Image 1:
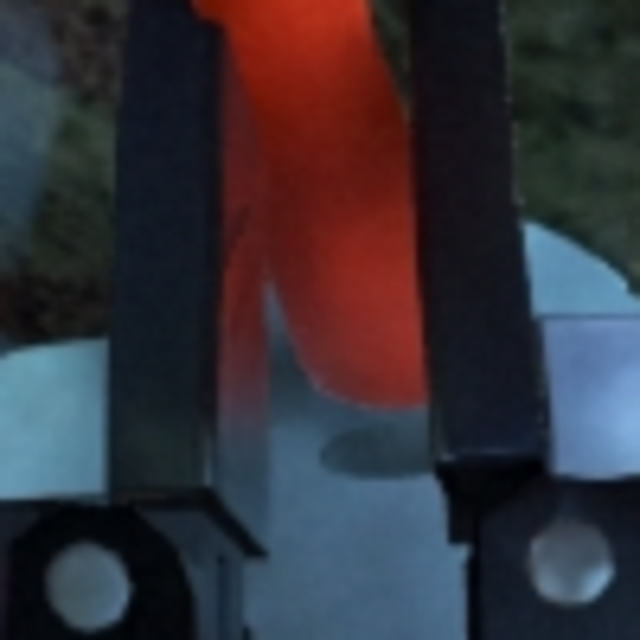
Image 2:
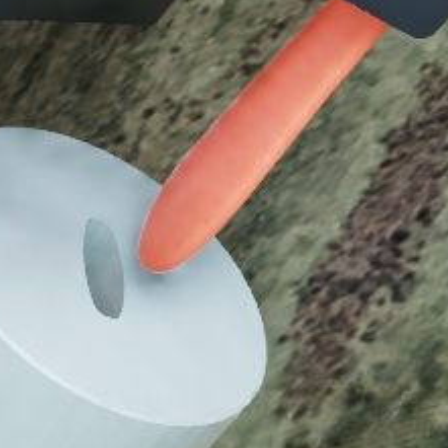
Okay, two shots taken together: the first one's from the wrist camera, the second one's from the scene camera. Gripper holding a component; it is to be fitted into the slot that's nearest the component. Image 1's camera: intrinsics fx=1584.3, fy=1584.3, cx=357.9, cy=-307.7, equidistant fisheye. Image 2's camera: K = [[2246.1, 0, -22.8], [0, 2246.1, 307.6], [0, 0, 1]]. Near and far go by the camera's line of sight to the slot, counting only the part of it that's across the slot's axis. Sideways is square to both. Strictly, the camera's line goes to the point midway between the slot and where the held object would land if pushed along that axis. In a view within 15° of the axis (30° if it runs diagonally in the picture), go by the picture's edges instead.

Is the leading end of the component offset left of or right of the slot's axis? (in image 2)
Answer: Right

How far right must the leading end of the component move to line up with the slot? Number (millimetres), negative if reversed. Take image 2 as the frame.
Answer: -4

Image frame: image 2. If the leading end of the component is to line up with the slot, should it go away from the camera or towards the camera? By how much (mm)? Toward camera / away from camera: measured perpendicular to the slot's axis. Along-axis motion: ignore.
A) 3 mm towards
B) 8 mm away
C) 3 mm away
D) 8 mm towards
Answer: A

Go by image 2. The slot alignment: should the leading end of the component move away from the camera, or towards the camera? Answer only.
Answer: Towards

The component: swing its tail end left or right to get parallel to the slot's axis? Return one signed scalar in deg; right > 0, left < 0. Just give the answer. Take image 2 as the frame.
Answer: -3

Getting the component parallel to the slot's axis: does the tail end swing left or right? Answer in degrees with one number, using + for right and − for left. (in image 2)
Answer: -3
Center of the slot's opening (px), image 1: (420, 445)
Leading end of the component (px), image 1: (408, 400)
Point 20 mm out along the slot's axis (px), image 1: (401, 399)
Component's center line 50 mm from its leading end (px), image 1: (352, 220)
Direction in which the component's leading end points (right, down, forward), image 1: [0.13, 0.70, 0.71]
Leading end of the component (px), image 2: (141, 258)
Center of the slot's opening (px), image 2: (103, 267)
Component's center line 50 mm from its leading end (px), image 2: (333, 42)
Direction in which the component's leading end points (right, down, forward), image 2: [-0.52, 0.62, 0.59]
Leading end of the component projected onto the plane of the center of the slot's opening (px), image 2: (127, 275)
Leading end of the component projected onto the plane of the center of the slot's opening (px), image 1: (412, 410)

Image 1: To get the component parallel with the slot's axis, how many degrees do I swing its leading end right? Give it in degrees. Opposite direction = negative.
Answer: 1

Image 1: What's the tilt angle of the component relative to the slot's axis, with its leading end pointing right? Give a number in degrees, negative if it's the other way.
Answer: -1
